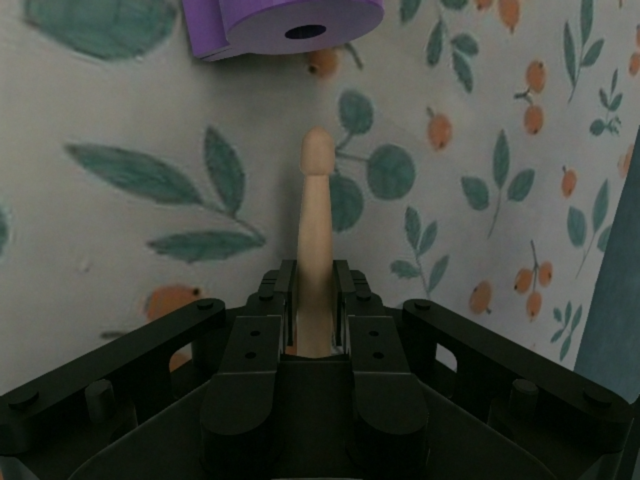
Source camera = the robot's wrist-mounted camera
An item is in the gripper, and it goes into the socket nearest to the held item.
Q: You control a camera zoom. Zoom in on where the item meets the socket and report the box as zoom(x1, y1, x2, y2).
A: zoom(190, 0, 490, 300)
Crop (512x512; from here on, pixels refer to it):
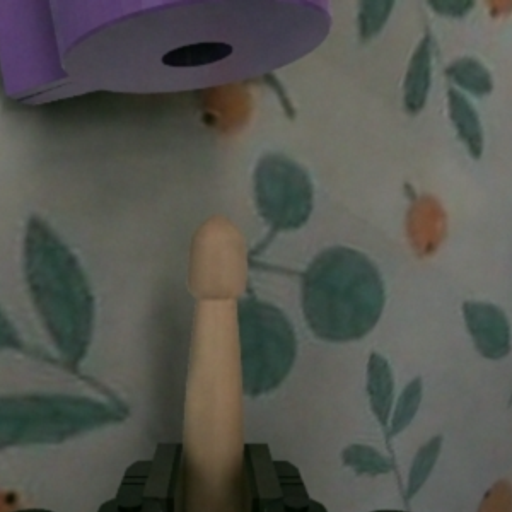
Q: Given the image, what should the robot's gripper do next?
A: Swing the item's tail end 8.4° right, pivoting on its leading end. Move the item 4.8 mm closer to the camera. Then slide it straight in.
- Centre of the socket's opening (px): [197, 55]
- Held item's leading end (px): [218, 214]
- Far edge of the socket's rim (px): [198, 65]
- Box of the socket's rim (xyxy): [161, 42, 232, 67]
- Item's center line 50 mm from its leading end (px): [216, 424]
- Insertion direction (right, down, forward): [-0.14, -0.96, -0.26]
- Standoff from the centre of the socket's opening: 31.6 mm
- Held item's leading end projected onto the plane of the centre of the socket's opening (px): [197, 62]
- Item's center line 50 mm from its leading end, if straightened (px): [246, 422]
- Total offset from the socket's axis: 4.8 mm
